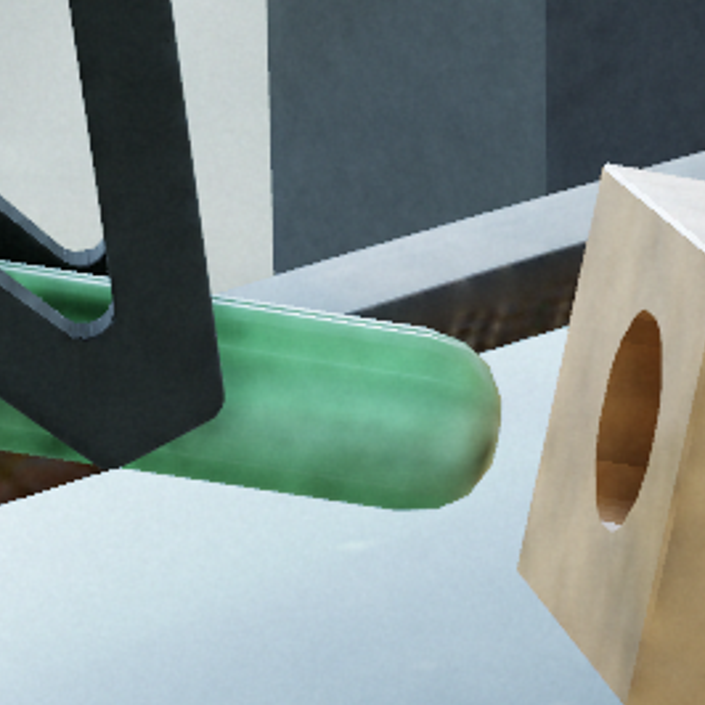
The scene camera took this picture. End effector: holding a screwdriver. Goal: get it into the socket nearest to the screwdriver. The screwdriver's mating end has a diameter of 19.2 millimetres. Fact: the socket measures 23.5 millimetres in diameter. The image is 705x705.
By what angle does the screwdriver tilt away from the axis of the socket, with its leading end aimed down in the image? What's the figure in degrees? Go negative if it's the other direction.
-1
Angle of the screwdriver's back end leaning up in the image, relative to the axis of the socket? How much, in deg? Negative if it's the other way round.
-1
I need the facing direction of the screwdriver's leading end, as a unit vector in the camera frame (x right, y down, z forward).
[0.98, 0.16, 0.16]
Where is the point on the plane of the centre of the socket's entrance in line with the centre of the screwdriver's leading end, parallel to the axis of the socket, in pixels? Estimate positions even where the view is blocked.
(620, 453)
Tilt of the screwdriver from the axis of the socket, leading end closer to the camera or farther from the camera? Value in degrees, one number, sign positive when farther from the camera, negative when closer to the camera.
-4
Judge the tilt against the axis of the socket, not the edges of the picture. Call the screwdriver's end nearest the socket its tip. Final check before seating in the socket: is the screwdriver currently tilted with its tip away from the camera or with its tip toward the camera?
It is tilted with its tip 4° toward the camera.
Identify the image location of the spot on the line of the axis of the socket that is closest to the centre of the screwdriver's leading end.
(504, 399)
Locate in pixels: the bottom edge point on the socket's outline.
(609, 531)
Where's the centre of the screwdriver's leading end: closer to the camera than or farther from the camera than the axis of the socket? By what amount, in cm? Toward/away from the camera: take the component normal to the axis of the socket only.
0.08 cm farther
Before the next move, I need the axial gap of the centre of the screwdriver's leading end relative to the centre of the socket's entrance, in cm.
1.37
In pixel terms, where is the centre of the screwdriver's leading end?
(497, 433)
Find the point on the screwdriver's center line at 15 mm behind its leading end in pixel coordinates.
(358, 411)
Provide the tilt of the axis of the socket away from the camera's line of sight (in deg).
75
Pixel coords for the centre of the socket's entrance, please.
(628, 420)
